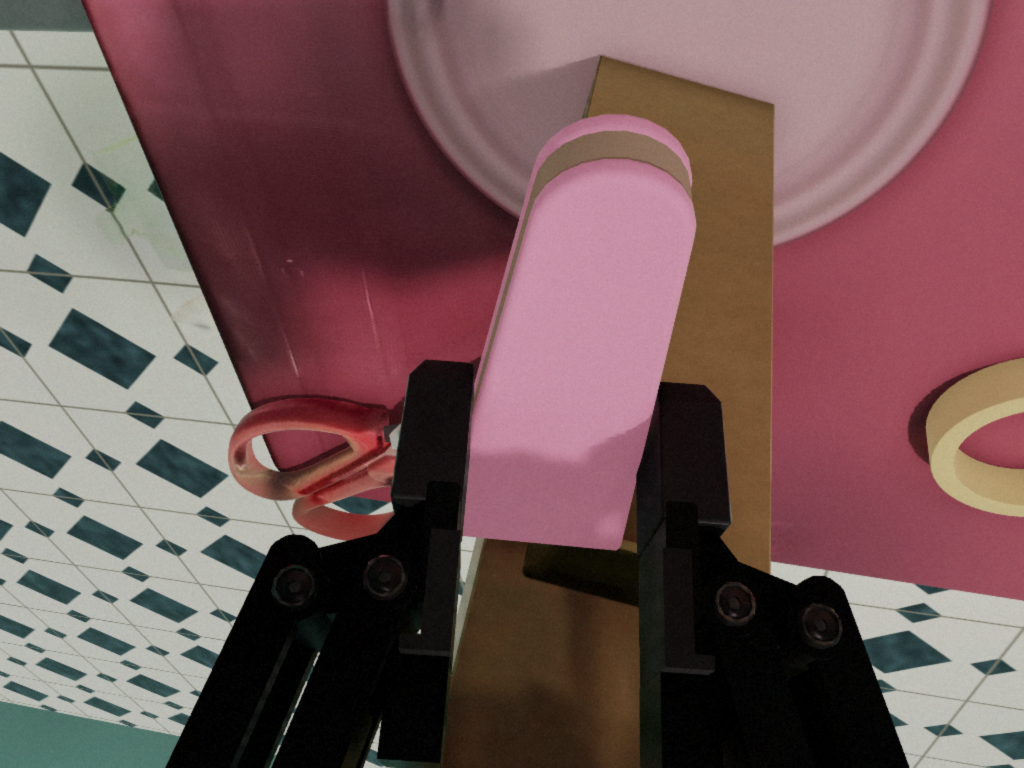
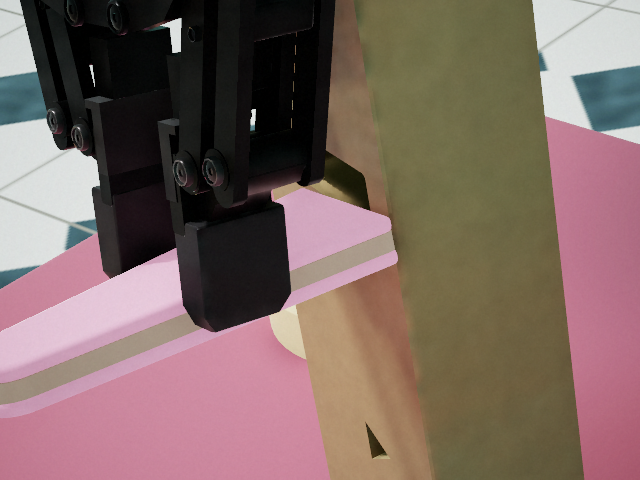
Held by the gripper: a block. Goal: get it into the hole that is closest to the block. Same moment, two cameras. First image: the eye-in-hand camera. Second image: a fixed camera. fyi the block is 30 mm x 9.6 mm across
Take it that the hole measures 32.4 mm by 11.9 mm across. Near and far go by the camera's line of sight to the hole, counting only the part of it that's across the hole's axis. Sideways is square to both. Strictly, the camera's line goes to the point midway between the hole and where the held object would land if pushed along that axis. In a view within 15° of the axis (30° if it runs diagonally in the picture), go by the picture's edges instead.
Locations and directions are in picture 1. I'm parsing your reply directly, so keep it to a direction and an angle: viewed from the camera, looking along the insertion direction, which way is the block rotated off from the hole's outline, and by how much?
counterclockwise 8°
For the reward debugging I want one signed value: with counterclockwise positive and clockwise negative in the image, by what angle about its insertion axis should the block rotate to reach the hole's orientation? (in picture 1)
-8°
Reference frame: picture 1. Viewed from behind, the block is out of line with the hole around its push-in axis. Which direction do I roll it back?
Clockwise
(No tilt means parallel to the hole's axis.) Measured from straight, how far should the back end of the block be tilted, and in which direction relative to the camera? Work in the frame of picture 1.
4°, away from the camera
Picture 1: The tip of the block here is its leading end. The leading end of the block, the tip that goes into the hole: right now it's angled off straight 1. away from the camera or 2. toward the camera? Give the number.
1
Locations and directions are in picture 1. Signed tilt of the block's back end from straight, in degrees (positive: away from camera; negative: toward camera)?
-4°
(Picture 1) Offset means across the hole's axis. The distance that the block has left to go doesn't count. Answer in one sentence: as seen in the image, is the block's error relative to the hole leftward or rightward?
Its error is leftward.
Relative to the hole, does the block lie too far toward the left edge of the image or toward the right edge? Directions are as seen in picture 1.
It lies too far toward the left edge.
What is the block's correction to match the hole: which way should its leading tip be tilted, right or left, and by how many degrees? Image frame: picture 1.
Left, 3 degrees
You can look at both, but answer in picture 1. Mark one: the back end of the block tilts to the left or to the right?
left
